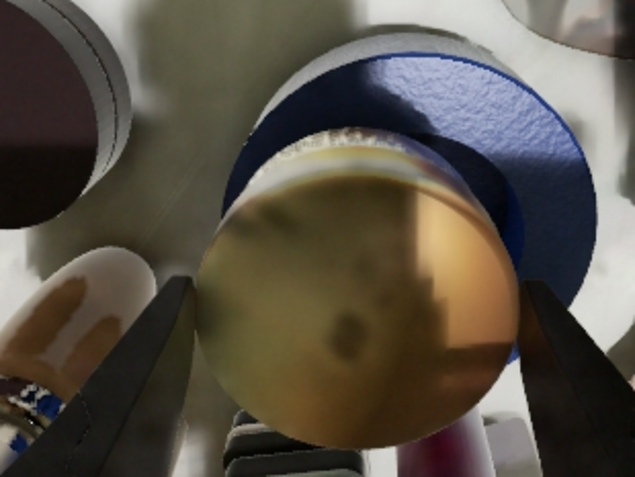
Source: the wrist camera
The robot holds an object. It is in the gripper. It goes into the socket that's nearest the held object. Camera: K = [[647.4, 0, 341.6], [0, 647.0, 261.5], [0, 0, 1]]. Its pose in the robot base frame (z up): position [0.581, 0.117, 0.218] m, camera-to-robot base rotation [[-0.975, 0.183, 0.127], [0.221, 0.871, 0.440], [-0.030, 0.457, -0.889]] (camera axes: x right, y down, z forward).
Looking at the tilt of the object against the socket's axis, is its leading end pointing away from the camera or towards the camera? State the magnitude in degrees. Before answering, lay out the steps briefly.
If it were straight, the object would be seen about 26° from end-on
It's seen about 24° from end-on
Its rear end leans 26 - 24 = 2° towards the camera, so its leading end points away from the camera
Answer: 2° away

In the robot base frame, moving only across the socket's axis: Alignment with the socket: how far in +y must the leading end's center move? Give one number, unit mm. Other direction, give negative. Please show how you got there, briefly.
Move right ≈ 14.5 mm, along [-0.99, 0.14, 0.00]
Move away from the camera ≈ 11.2 mm, along [0.14, 0.99, 0.00]
y: 14.5 × 0.14 + 11.2 × 0.99 = 13.1 mm
Answer: +13.1

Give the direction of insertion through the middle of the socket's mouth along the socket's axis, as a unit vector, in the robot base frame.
[0.00, 0.00, -1.00]

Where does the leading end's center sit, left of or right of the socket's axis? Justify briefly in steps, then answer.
Leading end at [356, 251], socket at [406, 245]
Gap along the axis ≈ 24.8 mm
Pushed straight in, it lands at [357, 215]
Its miss has a component of 47.3 px left
Scale that way ≈ 3.26 px/mm
Offset = 47.3 / 3.26 = 14.5 mm
Answer: Left

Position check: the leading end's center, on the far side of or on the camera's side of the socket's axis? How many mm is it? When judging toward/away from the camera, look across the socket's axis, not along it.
11.2 mm to the camera's side

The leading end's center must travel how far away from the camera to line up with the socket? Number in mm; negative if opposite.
+11.2

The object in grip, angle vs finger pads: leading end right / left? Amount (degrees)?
1° right

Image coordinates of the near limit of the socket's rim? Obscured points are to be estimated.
[401, 132]

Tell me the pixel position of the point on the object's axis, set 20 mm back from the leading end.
[356, 286]

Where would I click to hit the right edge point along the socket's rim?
[524, 238]

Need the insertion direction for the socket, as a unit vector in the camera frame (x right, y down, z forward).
[0.03, -0.46, 0.89]

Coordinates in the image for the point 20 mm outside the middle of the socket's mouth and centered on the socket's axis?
[410, 276]

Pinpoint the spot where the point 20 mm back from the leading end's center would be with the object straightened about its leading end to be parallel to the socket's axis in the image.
[355, 288]
